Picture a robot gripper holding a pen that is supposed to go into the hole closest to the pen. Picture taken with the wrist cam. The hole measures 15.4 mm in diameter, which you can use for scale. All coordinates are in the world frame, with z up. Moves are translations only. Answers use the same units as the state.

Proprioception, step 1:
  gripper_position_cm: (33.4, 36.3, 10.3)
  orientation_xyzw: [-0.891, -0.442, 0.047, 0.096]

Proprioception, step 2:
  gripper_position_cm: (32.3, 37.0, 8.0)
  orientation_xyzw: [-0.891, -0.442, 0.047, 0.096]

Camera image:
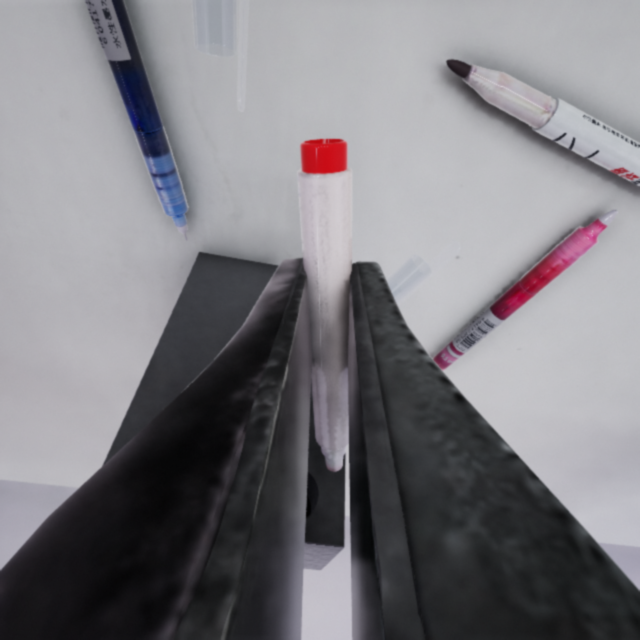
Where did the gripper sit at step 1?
(33.4, 36.3, 10.3)
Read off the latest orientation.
[-0.891, -0.442, 0.047, 0.096]
